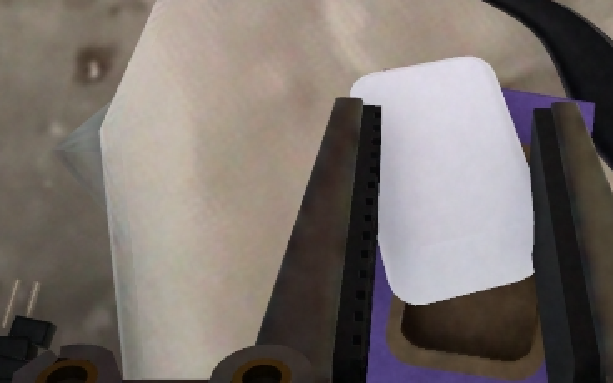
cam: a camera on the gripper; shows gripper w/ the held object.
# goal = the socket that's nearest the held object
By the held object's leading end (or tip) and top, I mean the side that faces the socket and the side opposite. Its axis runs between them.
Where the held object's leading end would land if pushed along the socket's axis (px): (438, 246)

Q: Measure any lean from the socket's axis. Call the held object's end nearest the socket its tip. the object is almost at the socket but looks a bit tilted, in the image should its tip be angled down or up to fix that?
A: its tip should be angled up.

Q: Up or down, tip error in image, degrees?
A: Down 15°

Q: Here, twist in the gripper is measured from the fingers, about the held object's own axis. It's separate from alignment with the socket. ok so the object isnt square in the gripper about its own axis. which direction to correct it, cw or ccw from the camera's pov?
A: cw

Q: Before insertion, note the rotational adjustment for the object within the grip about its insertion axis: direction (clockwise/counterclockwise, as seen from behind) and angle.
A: Clockwise, 15°
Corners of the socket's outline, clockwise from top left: (432, 145), (558, 165), (532, 365), (395, 344)

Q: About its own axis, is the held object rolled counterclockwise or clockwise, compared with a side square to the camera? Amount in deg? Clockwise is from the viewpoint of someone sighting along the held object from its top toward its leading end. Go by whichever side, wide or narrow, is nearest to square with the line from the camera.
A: 18 deg counterclockwise
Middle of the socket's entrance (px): (480, 251)

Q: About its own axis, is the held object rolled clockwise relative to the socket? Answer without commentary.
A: No

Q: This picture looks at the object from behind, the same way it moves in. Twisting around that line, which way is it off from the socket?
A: Counterclockwise.

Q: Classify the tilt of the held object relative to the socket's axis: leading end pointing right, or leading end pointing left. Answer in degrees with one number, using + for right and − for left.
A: 0
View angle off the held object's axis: 31 deg

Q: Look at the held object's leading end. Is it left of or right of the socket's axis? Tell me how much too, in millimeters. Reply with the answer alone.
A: 8.4 mm left

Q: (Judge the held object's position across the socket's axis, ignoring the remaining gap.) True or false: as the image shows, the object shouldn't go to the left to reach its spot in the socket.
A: True
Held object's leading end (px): (442, 198)

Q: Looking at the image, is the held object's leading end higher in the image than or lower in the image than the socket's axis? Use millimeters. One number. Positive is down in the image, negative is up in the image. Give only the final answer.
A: -0.7

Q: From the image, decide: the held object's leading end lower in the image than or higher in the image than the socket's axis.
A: Higher
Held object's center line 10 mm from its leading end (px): (444, 166)
